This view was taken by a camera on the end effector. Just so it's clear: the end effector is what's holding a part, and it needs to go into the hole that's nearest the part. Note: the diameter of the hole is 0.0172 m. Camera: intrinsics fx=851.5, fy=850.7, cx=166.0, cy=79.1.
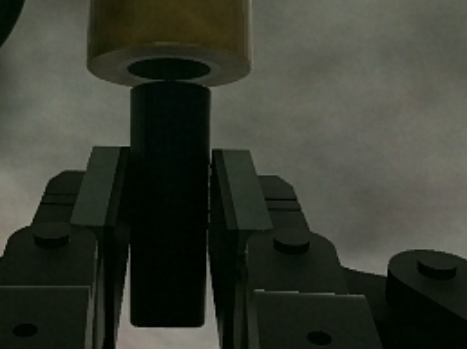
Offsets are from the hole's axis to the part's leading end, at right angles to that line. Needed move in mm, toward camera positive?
-9.7 mm

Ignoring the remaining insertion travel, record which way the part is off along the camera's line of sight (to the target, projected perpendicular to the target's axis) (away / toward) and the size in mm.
Toward, 9.7 mm

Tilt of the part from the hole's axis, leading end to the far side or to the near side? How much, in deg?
0 degrees
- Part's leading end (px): (170, 91)
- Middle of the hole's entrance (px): (169, 69)
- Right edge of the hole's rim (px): (211, 70)
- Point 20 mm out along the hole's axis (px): (167, 166)
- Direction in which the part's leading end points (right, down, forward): [0.02, -0.97, 0.26]
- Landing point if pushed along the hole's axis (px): (171, 56)
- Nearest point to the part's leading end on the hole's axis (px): (168, 102)
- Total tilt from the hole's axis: 0 degrees
